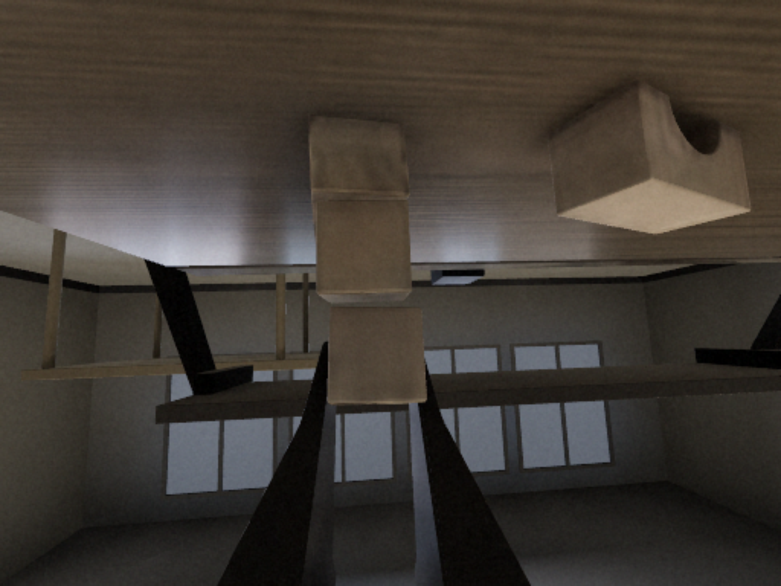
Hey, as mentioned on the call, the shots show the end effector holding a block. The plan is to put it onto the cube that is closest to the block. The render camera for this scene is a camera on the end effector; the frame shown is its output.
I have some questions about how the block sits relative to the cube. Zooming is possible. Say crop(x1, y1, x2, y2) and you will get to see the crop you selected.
crop(260, 260, 450, 450)
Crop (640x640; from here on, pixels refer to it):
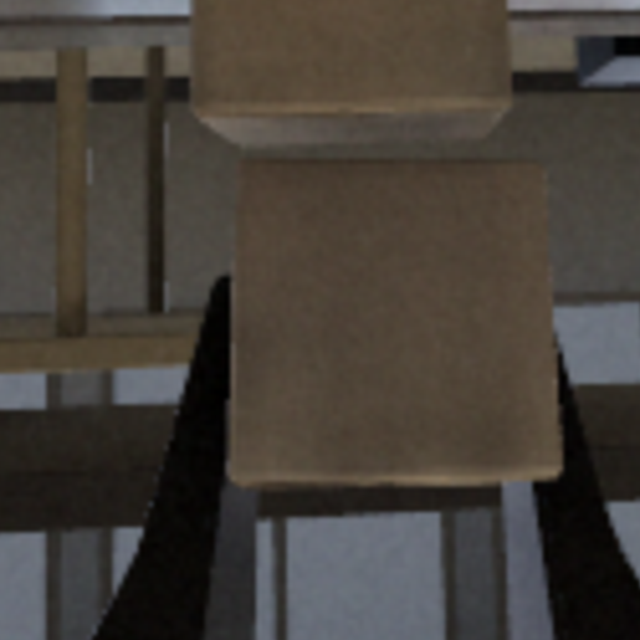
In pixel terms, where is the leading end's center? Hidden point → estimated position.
(380, 195)
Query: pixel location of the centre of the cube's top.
(357, 131)
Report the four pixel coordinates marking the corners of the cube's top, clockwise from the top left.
(189, 117), (517, 108), (487, 142), (229, 150)
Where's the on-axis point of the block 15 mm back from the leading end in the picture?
(381, 340)
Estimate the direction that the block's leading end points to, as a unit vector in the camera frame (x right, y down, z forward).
[-0.02, -0.95, 0.31]
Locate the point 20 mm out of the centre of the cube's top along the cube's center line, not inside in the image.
(362, 330)
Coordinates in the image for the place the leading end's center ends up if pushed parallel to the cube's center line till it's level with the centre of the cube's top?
(378, 135)
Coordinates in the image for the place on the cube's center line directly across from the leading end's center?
(358, 194)
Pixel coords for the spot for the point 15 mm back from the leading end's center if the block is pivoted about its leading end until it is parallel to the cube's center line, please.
(384, 341)
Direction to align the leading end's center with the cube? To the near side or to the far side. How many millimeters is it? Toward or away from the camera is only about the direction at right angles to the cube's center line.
Unclear from this view: somewhere between 7 mm to the near side and 12 mm to the far side. A closer look or another angle would help.
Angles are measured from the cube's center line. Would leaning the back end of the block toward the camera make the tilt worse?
Yes
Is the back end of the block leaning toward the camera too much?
Yes
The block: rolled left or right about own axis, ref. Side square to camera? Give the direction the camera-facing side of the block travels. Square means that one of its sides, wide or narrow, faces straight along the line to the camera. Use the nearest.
Right
